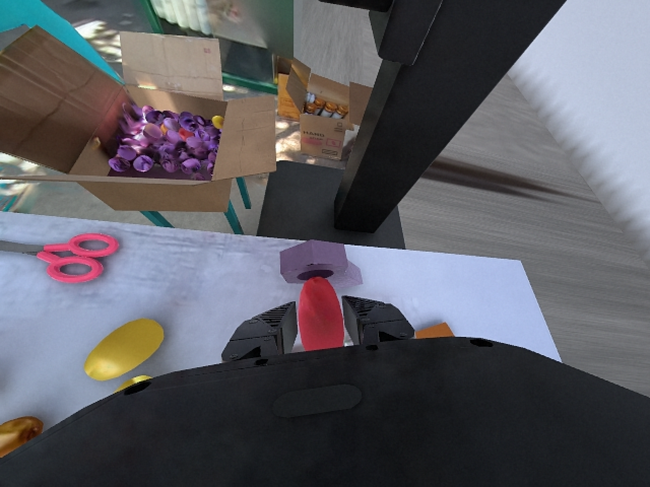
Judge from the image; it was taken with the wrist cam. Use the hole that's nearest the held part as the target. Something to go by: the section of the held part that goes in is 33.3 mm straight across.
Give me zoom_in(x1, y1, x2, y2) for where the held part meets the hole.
zoom_in(250, 260, 380, 390)
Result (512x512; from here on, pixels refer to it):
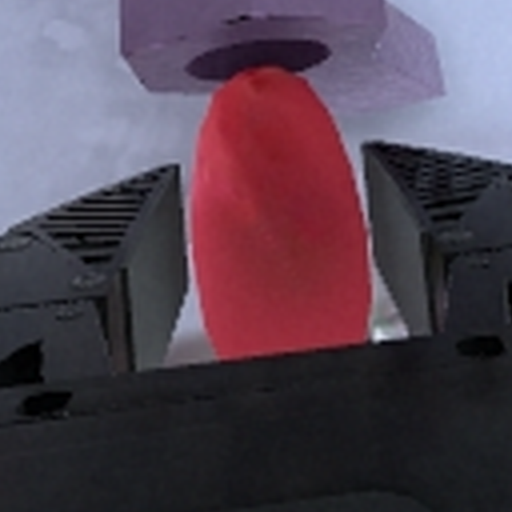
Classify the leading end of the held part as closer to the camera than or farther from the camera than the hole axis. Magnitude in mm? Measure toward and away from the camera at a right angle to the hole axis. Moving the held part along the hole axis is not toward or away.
Unclear from this view: probably between 1.0 mm closer and 14.0 mm farther. A closer look or another angle would help.
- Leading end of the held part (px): x=259, y=71
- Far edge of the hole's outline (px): x=260, y=80
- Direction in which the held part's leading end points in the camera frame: [-0.14, -0.89, 0.42]
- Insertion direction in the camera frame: [-0.13, -0.90, 0.42]
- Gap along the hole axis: 0.6 mm
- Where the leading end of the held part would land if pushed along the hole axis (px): x=258, y=69
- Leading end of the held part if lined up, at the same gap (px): x=259, y=64
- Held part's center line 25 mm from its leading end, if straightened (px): x=271, y=177
